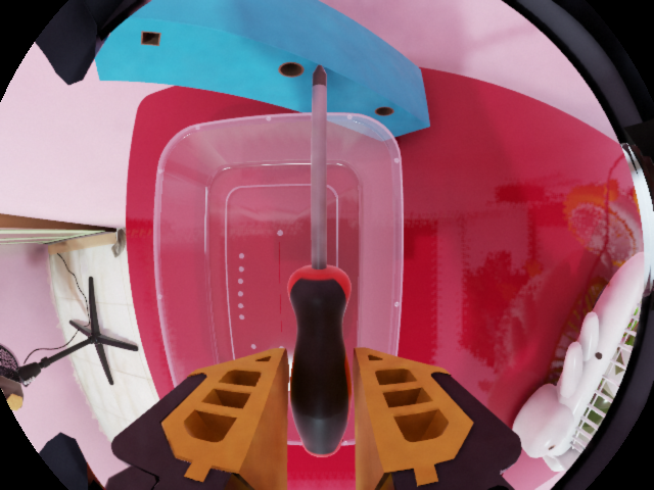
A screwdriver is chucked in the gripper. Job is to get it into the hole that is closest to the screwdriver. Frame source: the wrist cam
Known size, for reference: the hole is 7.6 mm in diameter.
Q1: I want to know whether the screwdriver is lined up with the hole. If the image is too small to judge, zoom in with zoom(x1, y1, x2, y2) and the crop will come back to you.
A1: zoom(250, 10, 370, 130)
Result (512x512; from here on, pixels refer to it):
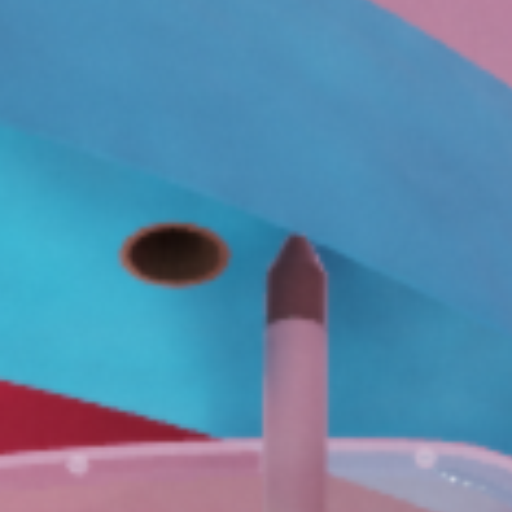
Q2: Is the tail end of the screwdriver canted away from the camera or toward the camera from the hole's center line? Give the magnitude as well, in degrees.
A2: 7.2 degrees away
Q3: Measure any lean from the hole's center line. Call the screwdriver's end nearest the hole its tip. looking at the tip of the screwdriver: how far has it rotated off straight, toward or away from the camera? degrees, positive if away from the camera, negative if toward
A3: -7.2°
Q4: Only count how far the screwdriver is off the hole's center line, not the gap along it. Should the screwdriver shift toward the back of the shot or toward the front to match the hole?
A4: Toward the back
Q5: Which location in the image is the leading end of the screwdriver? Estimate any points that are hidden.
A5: [296, 237]
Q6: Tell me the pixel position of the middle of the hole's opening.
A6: [174, 256]
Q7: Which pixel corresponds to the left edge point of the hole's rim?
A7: [127, 256]
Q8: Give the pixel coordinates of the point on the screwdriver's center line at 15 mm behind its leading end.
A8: [294, 397]
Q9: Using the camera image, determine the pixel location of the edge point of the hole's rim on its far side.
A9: [175, 282]
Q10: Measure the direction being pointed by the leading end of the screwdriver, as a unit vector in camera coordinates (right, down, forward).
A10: [0.00, -0.99, -0.15]
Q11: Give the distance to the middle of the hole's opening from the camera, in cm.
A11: 9.3 cm
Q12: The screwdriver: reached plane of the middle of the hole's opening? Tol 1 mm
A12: yes
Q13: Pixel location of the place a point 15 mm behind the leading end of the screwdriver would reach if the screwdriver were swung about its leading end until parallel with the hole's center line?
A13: [293, 385]
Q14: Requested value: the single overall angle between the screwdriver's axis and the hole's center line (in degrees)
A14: 7.2
